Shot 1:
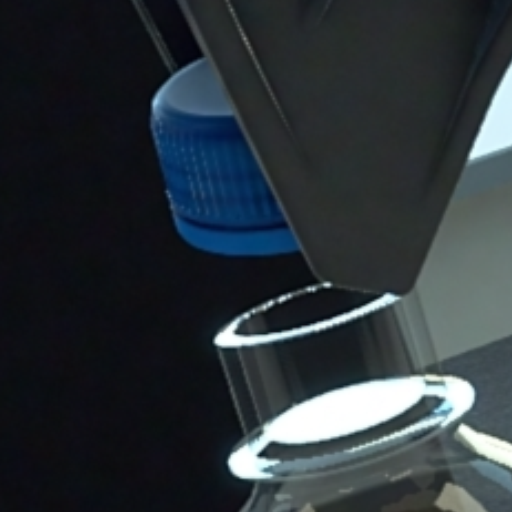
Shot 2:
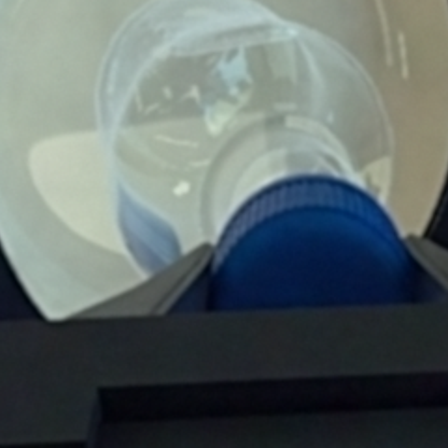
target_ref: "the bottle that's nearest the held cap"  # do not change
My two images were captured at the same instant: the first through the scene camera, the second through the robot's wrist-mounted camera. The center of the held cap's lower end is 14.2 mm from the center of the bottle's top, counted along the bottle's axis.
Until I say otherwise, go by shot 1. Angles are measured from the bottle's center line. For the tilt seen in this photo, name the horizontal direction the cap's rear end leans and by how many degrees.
Right, 3°
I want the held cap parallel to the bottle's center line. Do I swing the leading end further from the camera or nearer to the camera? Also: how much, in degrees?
Nearer, 14 deg
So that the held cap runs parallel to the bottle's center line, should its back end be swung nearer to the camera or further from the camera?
Further
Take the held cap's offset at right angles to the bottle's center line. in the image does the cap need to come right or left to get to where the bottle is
left
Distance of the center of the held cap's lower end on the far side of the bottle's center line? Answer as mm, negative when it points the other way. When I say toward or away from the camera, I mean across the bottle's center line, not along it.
-2.2
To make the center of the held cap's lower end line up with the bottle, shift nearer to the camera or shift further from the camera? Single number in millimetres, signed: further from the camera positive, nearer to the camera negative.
2.2
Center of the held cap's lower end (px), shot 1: [302, 196]
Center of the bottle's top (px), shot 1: [314, 306]
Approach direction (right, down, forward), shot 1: [0.28, 0.93, 0.24]
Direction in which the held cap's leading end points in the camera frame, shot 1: [0.21, 0.86, 0.47]
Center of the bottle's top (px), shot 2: [303, 229]
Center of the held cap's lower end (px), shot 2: [309, 274]
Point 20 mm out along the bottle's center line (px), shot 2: [335, 273]
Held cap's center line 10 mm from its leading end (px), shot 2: [310, 302]
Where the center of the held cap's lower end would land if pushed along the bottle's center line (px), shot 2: [288, 242]
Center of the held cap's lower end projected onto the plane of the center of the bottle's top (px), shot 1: [334, 304]
